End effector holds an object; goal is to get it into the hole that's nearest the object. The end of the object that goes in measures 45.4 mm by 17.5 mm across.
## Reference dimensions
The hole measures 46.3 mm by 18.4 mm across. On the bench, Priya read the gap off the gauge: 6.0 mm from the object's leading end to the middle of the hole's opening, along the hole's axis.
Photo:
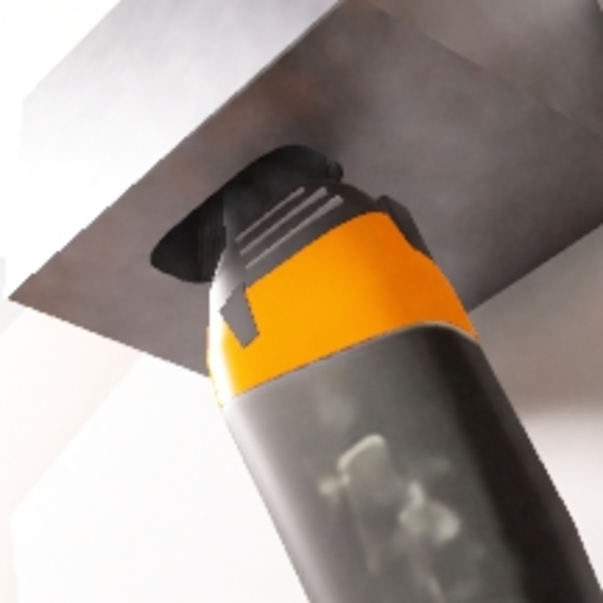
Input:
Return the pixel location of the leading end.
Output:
[282, 218]
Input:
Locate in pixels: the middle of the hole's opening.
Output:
[242, 217]
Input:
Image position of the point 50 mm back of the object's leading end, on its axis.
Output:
[381, 467]
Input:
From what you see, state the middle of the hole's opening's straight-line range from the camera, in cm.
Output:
24.9 cm
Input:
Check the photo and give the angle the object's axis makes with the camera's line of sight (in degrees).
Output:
53°
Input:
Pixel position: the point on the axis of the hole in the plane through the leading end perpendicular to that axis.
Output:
[244, 243]
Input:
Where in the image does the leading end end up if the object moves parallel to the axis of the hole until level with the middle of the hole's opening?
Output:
[279, 191]
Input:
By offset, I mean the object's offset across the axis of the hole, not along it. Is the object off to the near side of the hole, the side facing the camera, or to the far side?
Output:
near
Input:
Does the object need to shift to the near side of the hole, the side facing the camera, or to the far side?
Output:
far
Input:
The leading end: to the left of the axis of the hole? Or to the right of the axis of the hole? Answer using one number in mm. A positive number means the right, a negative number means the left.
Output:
8
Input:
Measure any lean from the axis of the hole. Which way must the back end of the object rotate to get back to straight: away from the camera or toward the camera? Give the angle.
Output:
Away from the camera, 2°
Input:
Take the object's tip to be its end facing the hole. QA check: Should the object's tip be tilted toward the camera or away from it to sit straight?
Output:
The tip should be tilted 2° toward the camera.
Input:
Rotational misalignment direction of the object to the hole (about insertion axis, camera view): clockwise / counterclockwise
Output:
clockwise
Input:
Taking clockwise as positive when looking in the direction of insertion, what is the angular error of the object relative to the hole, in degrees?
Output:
9°
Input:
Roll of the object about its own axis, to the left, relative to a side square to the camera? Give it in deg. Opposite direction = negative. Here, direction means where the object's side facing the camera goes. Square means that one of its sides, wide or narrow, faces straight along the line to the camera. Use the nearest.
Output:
27
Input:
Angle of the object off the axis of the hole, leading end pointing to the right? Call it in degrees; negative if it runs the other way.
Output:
-12
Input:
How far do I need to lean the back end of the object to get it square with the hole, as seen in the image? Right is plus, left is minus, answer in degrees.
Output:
-12°
